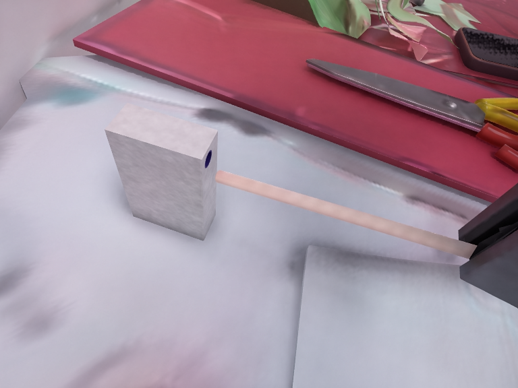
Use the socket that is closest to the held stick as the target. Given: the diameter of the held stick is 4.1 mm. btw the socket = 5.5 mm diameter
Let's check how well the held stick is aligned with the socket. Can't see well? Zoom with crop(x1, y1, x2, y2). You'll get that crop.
crop(130, 100, 310, 280)
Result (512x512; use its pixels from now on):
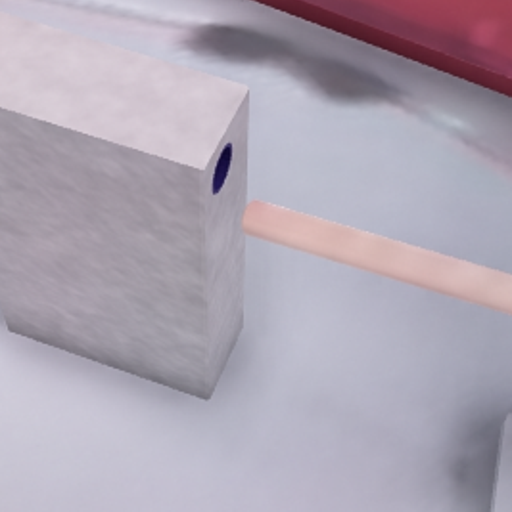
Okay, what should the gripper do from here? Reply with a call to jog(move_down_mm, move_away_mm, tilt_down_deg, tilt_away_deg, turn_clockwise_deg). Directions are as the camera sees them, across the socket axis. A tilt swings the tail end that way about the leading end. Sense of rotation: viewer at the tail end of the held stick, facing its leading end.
jog(-4.4, 8.3, 1, 8, 0)
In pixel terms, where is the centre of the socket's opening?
(222,168)
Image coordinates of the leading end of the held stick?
(247,216)
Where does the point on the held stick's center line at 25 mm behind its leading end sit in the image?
(459,279)
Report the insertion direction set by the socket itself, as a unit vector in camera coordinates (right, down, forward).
[-0.95, -0.30, 0.08]
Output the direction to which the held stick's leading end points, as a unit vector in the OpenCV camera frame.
[-0.93, -0.28, 0.22]
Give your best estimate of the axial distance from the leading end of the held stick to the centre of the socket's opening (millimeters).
6.5 mm
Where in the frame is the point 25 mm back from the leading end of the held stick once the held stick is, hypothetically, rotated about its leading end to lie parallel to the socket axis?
(460,282)
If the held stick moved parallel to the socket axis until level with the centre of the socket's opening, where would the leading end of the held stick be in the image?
(193,199)
